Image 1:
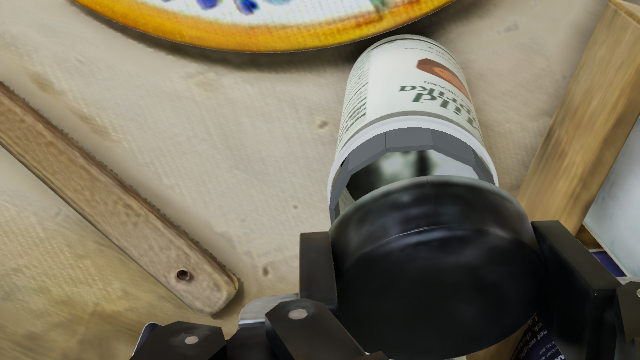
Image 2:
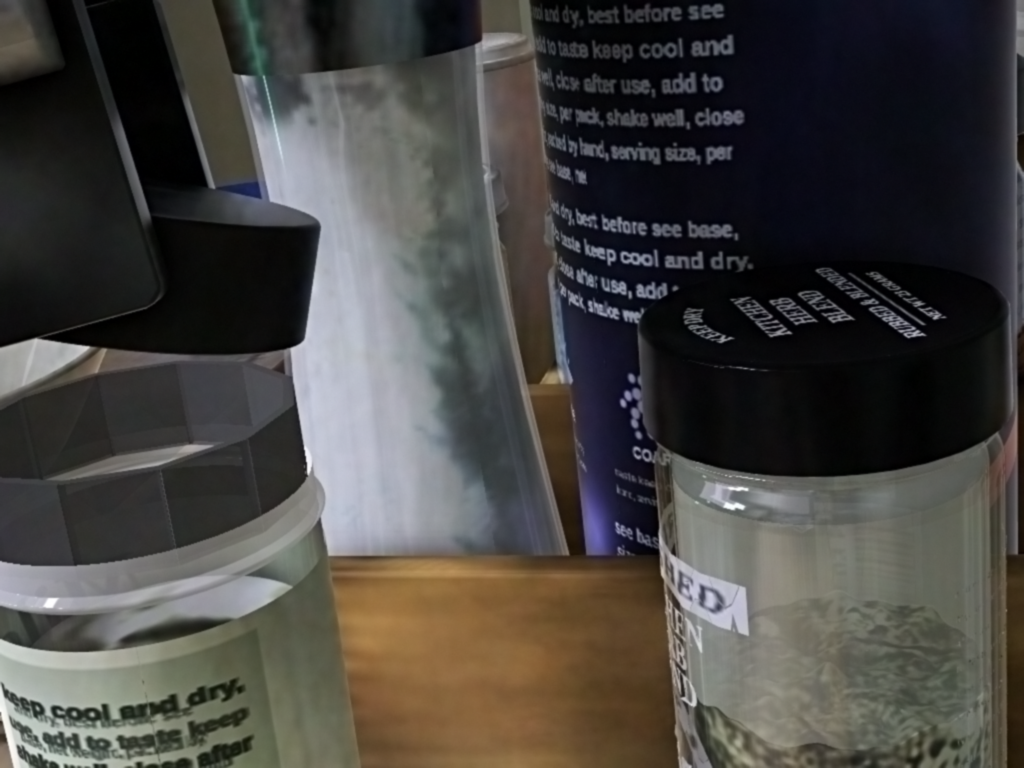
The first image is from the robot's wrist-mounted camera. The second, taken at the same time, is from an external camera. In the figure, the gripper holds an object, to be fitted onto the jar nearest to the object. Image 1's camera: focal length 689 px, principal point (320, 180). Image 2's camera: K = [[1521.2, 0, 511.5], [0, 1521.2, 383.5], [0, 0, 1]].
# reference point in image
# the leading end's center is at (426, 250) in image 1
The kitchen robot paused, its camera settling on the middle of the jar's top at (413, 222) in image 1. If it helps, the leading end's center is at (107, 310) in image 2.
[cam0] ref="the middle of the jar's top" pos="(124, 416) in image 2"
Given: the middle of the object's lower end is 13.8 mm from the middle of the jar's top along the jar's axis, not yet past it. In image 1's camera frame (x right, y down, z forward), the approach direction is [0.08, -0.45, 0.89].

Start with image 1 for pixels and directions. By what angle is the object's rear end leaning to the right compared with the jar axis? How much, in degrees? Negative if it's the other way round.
5.3
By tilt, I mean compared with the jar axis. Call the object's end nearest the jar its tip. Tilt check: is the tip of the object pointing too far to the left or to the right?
left
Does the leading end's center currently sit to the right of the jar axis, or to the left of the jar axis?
Right
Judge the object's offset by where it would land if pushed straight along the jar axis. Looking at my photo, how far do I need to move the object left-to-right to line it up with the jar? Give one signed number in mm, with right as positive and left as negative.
-2.4 mm
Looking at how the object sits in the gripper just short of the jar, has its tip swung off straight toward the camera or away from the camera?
Its tip has swung 17.2° toward the camera.
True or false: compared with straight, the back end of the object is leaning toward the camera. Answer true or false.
false
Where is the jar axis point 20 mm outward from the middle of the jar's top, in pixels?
(417, 264)
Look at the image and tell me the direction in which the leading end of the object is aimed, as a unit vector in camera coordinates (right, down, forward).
[-0.05, -0.68, 0.73]
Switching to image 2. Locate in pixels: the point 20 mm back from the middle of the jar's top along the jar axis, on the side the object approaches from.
(94, 268)
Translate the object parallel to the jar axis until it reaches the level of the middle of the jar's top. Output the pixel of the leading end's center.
(127, 410)
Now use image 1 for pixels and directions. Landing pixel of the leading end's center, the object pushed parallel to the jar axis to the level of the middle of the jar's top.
(423, 222)
